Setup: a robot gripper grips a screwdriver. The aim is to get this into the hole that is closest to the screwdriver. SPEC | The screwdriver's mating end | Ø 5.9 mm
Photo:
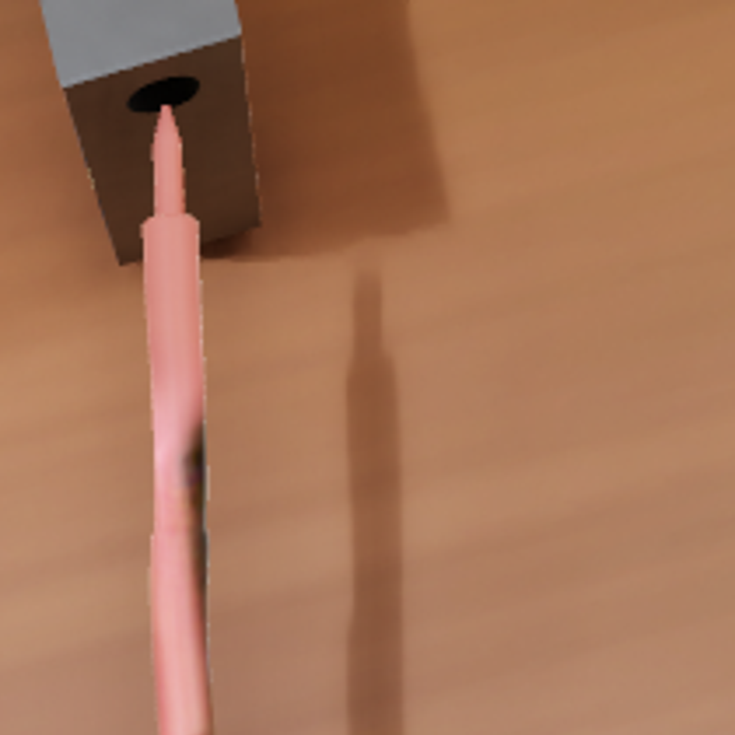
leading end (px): (165, 106)
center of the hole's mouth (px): (163, 95)
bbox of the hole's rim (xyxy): [126, 76, 200, 113]
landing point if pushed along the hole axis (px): (159, 81)

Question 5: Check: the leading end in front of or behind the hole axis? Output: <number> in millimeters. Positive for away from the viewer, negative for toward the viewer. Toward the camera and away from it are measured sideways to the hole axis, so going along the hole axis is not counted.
-4

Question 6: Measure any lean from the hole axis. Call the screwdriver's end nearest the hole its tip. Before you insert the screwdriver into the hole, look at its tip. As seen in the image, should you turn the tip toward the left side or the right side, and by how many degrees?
The left side, 10.0 degrees

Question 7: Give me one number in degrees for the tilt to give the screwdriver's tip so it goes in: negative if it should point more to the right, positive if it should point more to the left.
+10.0°

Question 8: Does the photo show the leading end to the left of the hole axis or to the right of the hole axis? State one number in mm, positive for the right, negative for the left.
0

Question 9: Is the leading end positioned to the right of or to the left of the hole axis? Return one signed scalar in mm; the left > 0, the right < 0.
0
